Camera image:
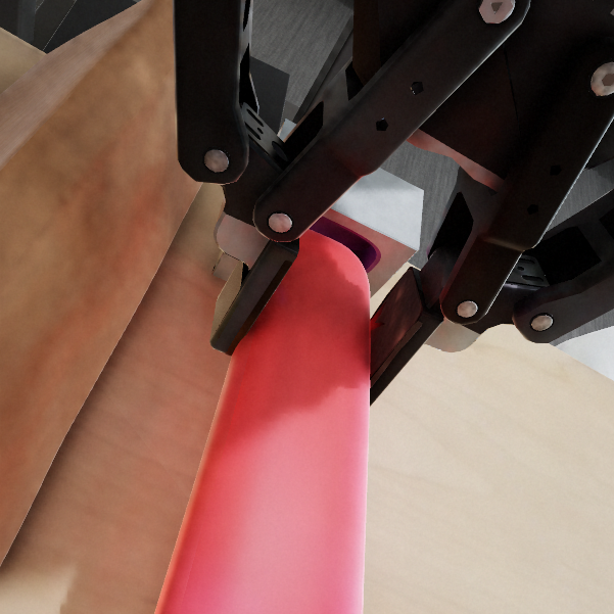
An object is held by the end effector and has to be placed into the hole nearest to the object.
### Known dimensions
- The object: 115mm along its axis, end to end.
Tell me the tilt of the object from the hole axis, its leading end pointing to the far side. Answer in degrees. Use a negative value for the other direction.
3.4

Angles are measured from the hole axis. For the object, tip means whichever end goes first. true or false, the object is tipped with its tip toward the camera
false

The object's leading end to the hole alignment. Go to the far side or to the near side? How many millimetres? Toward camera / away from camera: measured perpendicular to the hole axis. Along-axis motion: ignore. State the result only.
far side, 1 mm

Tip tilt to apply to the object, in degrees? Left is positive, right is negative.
-3.2°

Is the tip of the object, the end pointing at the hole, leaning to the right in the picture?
No

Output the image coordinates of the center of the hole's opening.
(323, 242)

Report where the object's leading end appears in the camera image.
(317, 245)

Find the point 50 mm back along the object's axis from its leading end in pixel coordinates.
(297, 372)

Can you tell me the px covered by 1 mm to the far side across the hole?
2.1

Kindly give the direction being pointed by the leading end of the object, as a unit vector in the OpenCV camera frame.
[0.10, -0.73, 0.67]

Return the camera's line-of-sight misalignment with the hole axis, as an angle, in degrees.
46.4 degrees

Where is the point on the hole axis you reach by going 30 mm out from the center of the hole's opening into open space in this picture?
(307, 314)

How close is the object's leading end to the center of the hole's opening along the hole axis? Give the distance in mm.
2 mm

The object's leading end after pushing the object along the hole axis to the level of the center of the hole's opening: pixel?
(318, 239)

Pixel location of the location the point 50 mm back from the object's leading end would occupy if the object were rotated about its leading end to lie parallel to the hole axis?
(285, 375)

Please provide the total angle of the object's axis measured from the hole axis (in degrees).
4.7 degrees
